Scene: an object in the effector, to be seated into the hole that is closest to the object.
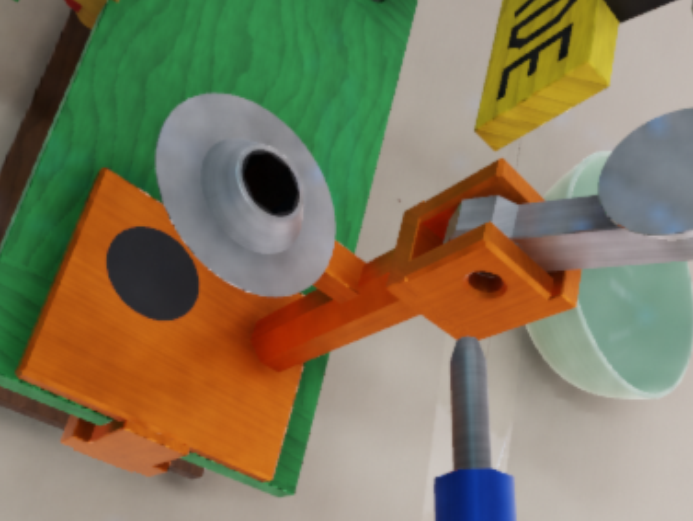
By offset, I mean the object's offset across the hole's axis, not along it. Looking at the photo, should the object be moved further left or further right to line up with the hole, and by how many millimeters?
Further right, 1 mm
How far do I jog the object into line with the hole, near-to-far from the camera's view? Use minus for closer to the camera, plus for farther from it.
+8 mm
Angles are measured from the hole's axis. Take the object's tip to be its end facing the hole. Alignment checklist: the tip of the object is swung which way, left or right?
left
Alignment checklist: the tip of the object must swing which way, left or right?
right
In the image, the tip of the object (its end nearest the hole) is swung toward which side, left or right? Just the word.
left
